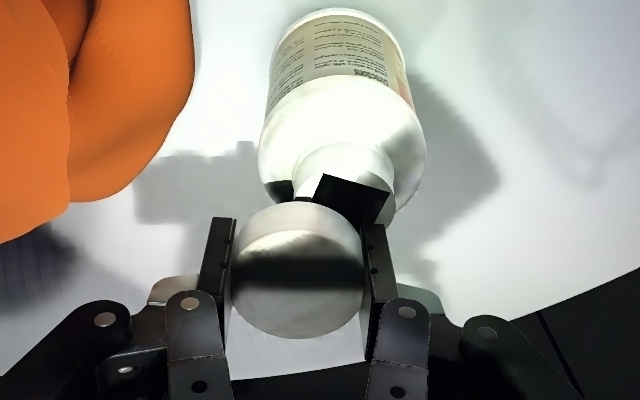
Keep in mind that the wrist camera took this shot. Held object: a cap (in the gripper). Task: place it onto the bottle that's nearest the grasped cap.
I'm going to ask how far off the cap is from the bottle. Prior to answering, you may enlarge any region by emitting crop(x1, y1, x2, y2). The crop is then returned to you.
crop(120, 90, 410, 380)
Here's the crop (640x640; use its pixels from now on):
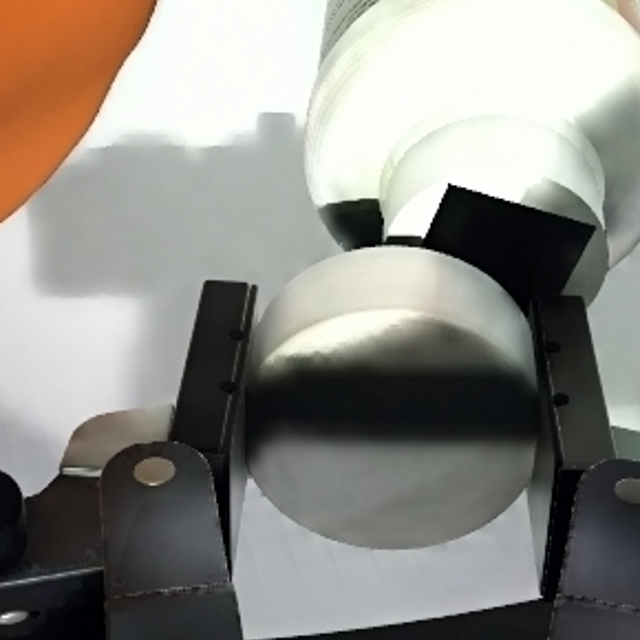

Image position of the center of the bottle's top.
(495, 262)

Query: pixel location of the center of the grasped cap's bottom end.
(394, 367)

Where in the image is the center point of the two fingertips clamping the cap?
(392, 345)

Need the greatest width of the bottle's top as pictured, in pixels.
227

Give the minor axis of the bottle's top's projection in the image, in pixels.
176

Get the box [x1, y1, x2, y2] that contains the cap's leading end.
[251, 246, 536, 476]

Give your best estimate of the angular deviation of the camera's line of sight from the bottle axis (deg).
39

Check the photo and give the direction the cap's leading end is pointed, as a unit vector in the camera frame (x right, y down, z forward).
[-0.01, -0.52, 0.86]

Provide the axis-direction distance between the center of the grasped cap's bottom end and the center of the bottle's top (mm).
7.0

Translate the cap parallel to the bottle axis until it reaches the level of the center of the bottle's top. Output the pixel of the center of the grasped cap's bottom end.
(395, 333)

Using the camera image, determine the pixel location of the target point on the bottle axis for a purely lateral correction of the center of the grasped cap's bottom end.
(497, 295)

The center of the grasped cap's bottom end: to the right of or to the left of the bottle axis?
Left

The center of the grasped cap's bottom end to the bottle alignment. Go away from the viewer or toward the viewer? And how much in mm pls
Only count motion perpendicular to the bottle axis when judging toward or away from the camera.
12.8 mm toward

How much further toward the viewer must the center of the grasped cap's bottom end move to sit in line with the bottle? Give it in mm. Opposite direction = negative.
12.8

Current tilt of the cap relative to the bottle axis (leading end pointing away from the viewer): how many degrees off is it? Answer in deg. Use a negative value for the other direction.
7

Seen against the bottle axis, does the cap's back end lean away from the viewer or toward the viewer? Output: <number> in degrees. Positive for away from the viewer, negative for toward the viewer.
-7
